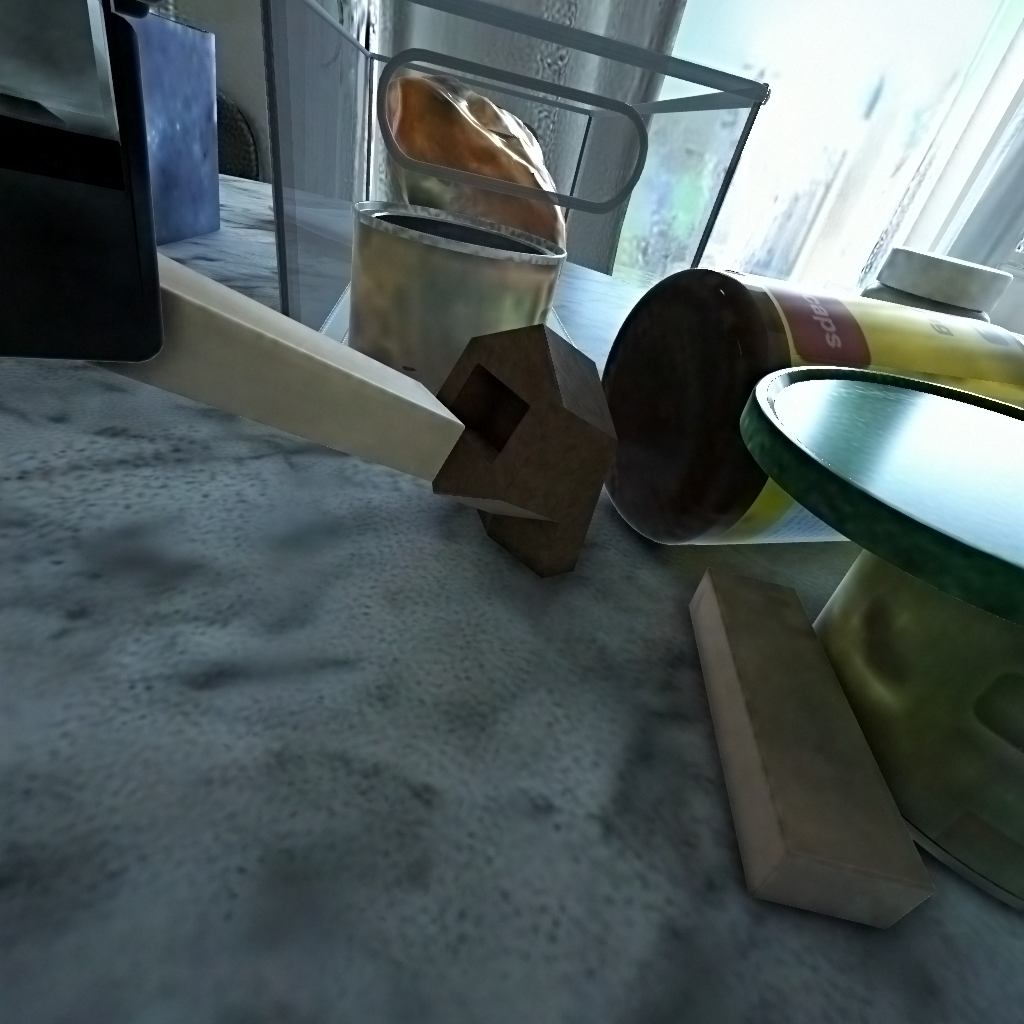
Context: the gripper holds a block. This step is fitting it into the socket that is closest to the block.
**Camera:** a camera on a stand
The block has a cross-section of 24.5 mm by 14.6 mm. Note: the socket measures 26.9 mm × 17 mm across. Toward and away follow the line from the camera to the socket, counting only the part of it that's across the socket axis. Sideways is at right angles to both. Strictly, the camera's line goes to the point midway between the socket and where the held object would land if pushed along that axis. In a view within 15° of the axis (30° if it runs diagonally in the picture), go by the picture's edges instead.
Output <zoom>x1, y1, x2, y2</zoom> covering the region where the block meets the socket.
<zoom>160, 210, 670, 720</zoom>
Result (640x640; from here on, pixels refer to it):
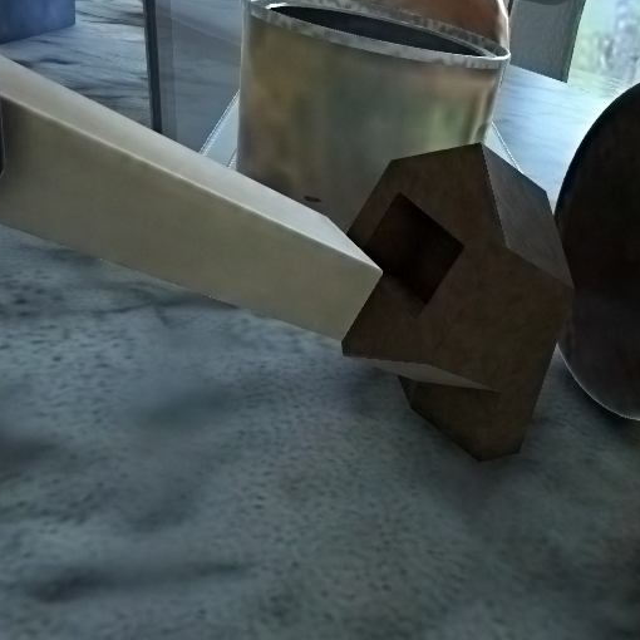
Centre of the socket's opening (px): (406, 252)
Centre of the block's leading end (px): (334, 276)
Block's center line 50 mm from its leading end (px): (39, 151)
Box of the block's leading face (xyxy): [290, 216, 385, 343]
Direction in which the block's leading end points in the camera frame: [0.68, 0.23, 0.70]
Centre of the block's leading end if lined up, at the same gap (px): (344, 220)
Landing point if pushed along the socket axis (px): (398, 304)

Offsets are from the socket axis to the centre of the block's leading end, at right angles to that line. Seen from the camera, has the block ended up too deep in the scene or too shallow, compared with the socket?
Too shallow

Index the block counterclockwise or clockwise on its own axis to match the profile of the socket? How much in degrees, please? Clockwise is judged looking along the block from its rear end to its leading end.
Clockwise, 1.2°

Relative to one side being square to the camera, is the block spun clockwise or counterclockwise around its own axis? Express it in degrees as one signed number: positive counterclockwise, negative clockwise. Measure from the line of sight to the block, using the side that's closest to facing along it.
-14.3

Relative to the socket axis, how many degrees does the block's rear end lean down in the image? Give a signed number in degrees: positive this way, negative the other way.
+0.6

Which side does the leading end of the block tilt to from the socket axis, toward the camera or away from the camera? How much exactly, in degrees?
Toward, 0.3°

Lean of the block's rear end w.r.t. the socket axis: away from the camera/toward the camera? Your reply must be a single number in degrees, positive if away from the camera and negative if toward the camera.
+0.3
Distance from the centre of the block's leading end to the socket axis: 11 mm
